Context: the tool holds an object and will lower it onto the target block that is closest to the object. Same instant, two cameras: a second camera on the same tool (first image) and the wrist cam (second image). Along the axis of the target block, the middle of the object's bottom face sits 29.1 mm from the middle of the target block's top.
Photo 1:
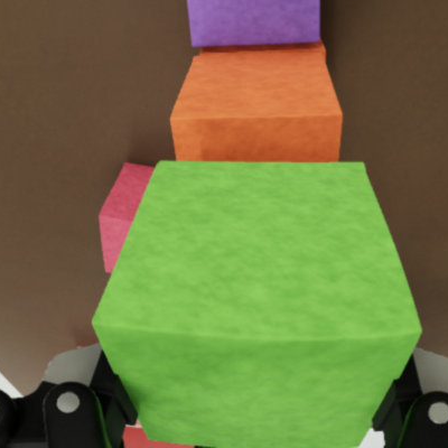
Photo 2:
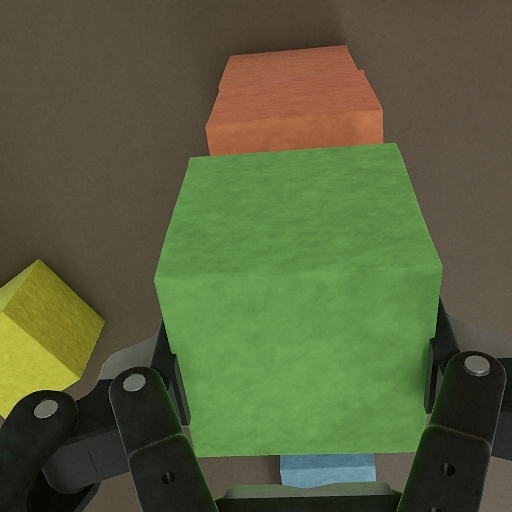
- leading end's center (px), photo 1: [260, 240]
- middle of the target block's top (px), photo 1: [258, 185]
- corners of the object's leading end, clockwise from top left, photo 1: [159, 159], [364, 160], [340, 298], [179, 296]
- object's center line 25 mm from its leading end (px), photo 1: [258, 296]
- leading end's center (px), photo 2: [296, 235]
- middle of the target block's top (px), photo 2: [299, 198]
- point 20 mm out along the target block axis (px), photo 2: [299, 223]
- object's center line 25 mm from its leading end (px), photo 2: [298, 282]
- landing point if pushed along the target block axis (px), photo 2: [296, 198]
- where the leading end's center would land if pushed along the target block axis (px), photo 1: [261, 186]
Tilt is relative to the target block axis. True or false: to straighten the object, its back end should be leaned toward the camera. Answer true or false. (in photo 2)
true
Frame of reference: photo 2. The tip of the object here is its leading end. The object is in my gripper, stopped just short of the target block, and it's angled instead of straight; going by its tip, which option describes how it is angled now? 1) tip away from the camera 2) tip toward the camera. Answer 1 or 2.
2
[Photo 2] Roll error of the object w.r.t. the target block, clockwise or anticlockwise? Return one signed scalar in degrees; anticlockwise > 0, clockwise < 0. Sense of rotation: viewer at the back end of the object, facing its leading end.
-1
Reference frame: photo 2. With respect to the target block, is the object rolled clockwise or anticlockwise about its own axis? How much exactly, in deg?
1 degree clockwise
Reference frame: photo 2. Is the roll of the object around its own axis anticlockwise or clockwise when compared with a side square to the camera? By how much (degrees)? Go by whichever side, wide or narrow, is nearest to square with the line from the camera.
1 degree anticlockwise
